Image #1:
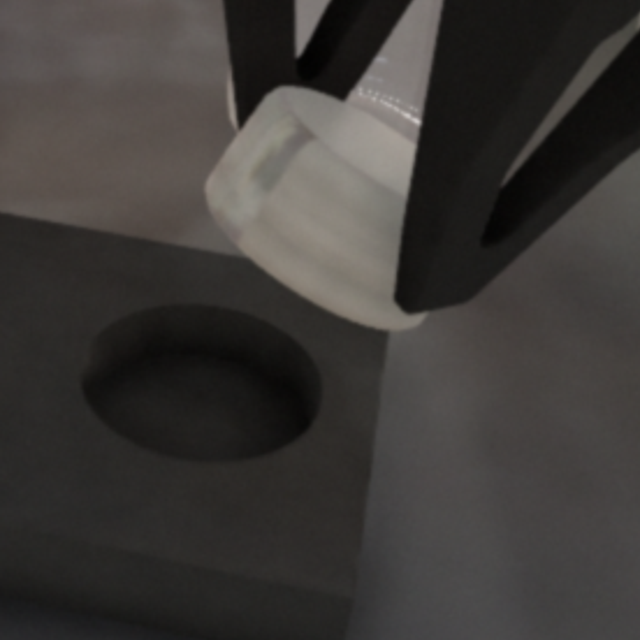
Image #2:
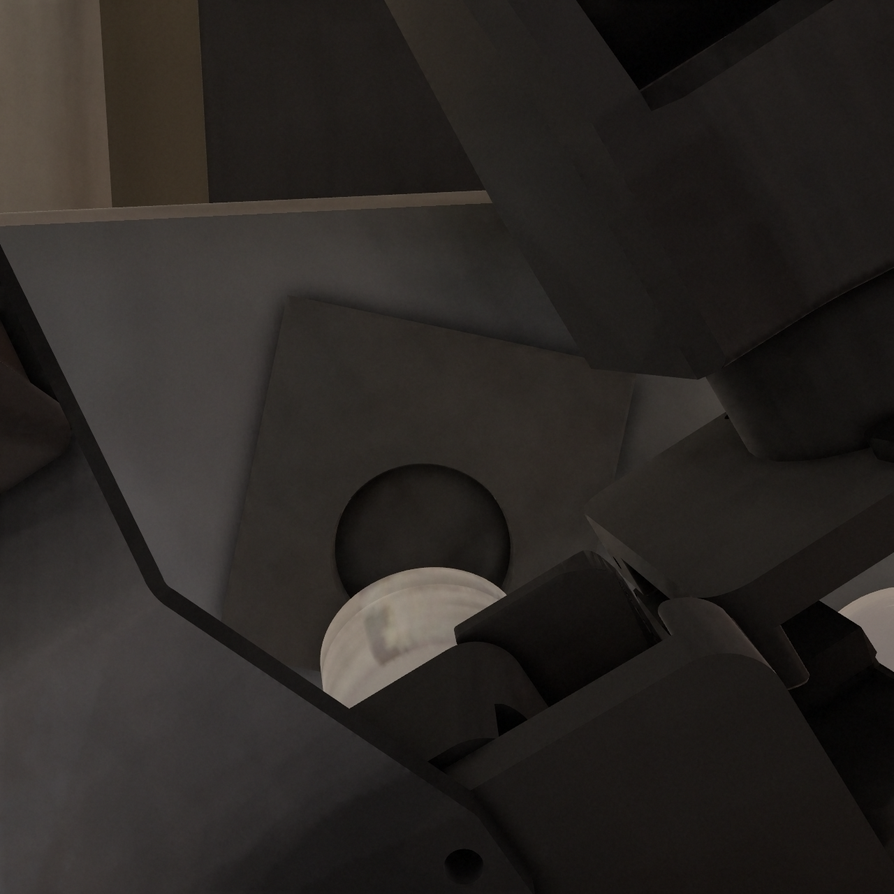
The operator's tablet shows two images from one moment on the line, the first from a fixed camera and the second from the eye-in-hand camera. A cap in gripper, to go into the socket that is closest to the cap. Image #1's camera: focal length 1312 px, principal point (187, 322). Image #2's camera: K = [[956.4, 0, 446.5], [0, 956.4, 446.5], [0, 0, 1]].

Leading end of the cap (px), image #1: (312, 253)
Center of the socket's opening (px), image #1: (201, 377)
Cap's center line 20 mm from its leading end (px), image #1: (378, 152)
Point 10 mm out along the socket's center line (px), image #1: (207, 332)
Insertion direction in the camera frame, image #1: [-0.09, 0.79, 0.60]
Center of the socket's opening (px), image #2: (423, 555)
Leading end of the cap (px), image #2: (423, 650)
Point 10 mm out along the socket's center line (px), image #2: (423, 561)
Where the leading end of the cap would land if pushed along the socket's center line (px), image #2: (422, 622)
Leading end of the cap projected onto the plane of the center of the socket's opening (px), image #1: (289, 383)

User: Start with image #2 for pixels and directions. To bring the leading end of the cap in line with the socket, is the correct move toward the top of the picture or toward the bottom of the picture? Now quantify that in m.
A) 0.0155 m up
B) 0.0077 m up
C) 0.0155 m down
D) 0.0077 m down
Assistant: A

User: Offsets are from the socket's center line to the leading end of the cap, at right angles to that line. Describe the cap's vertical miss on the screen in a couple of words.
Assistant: Too far down

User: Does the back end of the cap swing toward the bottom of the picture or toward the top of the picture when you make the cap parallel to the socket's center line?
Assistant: Up

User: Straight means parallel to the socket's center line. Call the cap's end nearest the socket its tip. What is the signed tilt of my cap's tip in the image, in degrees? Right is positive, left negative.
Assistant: -8°

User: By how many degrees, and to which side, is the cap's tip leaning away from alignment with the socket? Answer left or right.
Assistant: 8 degrees, left

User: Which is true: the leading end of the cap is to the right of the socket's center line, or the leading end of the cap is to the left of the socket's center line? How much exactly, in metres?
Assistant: 0.0000 m
